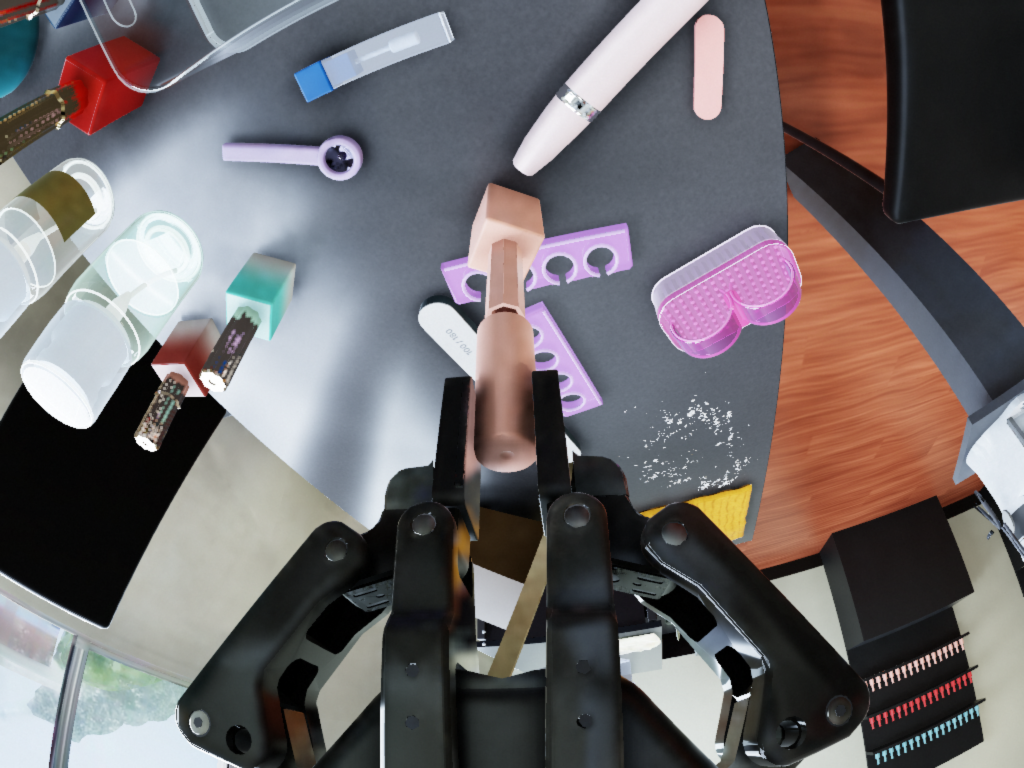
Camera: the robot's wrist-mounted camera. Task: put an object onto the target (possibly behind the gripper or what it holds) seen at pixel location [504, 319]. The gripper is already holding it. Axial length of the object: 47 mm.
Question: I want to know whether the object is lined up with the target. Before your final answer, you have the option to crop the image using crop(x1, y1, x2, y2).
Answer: crop(390, 290, 590, 490)
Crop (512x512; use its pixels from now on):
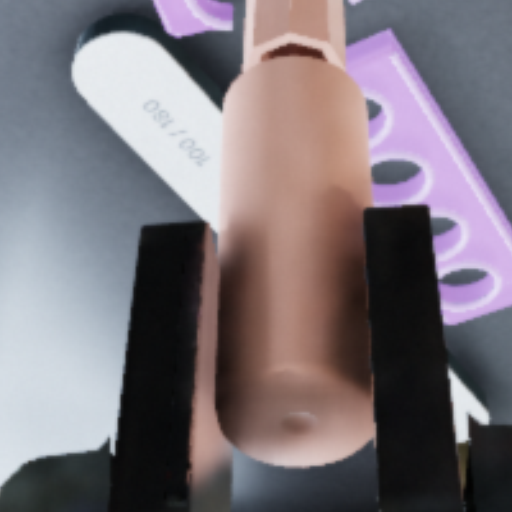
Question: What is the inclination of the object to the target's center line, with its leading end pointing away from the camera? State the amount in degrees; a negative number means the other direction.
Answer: 2
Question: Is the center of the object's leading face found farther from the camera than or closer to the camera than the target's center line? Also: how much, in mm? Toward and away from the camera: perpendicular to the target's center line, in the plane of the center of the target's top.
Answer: closer, 2 mm
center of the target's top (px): x=294, y=74
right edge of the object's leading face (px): x=367, y=113
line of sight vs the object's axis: 39 degrees
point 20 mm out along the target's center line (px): x=293, y=179
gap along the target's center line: 11 mm
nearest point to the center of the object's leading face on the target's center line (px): x=293, y=127
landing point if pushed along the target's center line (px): x=294, y=60
